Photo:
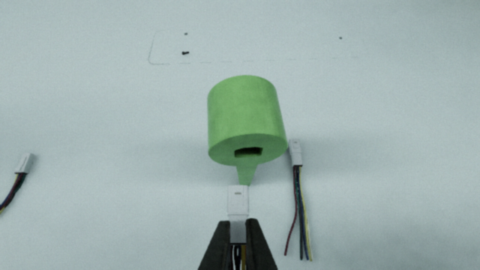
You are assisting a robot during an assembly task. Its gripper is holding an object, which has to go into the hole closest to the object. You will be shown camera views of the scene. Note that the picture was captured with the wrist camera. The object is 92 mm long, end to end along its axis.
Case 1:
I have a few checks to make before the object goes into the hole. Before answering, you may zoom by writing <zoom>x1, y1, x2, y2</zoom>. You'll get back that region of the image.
<zoom>120, 80, 310, 270</zoom>
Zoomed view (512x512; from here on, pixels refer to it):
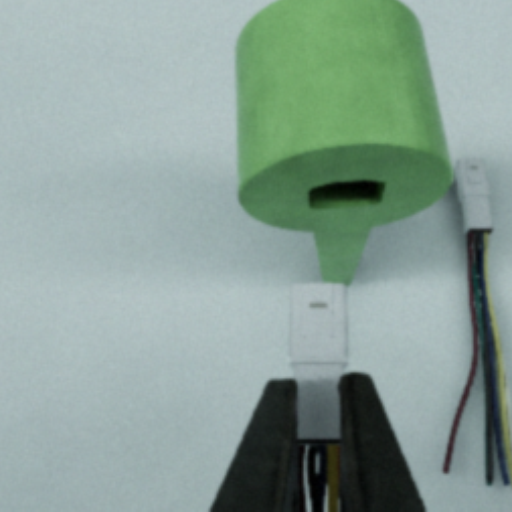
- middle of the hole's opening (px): [346, 195]
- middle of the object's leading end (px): [318, 287]
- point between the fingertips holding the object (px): [318, 398]
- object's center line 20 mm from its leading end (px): [314, 400]
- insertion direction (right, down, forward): [-0.09, -0.88, 0.47]
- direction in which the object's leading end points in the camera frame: [0.04, -0.88, 0.48]
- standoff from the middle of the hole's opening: 20.1 mm
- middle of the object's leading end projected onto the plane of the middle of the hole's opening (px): [310, 192]

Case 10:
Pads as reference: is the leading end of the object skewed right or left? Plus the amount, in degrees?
3 deg right

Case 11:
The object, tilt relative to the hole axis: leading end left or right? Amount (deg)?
7 deg right

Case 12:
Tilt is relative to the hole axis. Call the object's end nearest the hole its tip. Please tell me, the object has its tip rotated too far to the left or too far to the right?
Too far to the right.

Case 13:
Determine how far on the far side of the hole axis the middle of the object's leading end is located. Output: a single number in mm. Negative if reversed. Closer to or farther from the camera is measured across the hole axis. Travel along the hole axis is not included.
-3.4

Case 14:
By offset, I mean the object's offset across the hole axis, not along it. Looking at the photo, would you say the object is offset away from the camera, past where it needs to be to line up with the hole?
No
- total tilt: 7 deg
